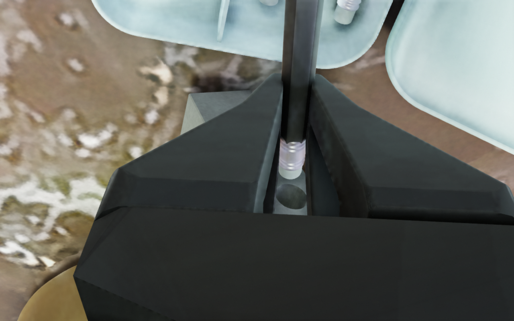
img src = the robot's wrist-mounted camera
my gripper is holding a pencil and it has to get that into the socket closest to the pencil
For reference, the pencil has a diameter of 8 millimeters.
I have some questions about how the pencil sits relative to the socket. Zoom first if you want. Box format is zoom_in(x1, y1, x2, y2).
zoom_in(210, 90, 360, 240)
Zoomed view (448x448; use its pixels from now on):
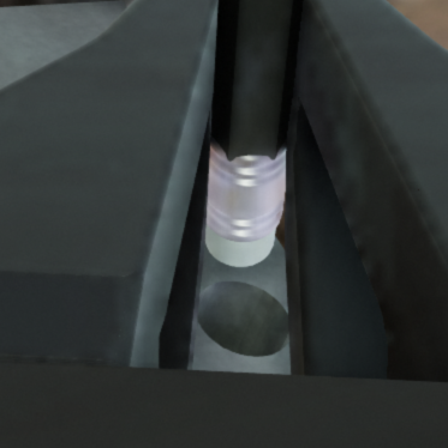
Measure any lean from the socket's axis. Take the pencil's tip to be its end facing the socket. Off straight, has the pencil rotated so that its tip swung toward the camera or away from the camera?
Away from the camera
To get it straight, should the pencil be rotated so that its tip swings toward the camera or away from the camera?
Toward the camera
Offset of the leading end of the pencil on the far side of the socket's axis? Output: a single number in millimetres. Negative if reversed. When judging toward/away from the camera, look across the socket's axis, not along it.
1
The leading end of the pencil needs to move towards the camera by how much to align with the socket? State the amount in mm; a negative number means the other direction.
1
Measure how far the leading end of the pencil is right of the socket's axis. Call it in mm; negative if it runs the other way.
-4
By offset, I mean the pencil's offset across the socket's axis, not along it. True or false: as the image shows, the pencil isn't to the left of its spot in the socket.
False
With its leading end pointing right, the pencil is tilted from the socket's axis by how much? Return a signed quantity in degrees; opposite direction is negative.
10
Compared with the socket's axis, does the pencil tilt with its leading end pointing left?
No
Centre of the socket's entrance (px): x=243, y=318
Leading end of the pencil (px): x=238, y=242
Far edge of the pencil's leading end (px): x=248, y=216
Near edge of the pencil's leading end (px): x=228, y=269
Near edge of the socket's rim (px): x=229, y=351
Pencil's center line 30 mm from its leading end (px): x=256, y=39
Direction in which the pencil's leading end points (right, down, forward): [0.00, 0.59, 0.81]
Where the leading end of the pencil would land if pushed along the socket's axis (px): x=214, y=301
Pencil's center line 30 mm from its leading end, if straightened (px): x=339, y=4
